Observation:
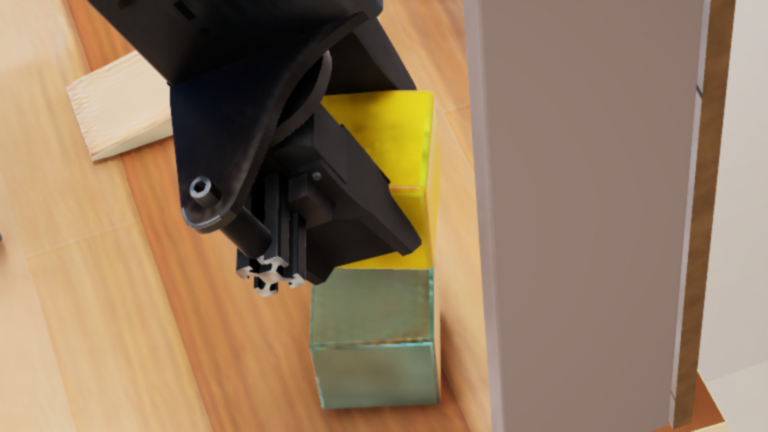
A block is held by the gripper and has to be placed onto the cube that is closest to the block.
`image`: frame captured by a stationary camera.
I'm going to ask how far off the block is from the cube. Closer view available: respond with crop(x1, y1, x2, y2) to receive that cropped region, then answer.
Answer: crop(220, 80, 540, 400)
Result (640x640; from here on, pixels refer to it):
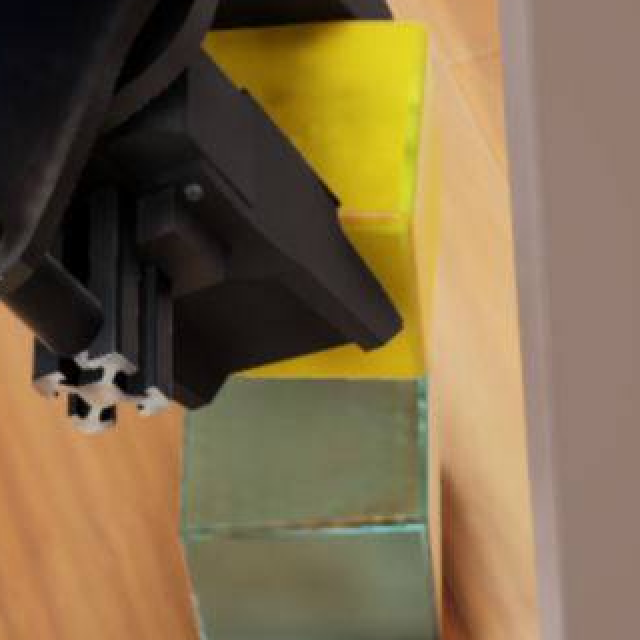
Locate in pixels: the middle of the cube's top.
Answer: x=303, y=422
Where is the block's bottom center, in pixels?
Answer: x=308, y=279
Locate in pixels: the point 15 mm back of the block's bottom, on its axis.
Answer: x=296, y=197
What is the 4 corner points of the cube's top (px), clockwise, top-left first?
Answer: x=183, y=325, x=427, y=314, x=430, y=525, x=175, y=535
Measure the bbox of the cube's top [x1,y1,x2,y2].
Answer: [175, 314, 430, 535]
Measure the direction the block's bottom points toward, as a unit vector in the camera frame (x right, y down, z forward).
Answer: [0.08, 0.60, 0.79]
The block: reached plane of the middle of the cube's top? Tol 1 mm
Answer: No
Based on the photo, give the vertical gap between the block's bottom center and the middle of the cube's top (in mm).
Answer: 24.1
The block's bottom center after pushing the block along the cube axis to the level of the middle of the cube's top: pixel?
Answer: x=325, y=401
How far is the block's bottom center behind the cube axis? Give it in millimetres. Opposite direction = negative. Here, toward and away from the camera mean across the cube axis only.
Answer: 2.6
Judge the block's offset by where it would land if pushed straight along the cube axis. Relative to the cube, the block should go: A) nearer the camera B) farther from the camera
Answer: A
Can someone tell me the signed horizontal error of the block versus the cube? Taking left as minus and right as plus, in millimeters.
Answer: +2.9 mm
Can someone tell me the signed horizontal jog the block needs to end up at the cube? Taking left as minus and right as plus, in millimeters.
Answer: -2.9 mm
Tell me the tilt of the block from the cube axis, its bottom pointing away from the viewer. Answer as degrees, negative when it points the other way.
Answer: 0
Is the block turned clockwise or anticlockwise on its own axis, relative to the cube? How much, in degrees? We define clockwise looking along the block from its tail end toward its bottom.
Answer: 4° clockwise
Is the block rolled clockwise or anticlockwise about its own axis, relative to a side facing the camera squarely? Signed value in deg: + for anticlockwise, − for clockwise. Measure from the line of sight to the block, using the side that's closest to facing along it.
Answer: -11
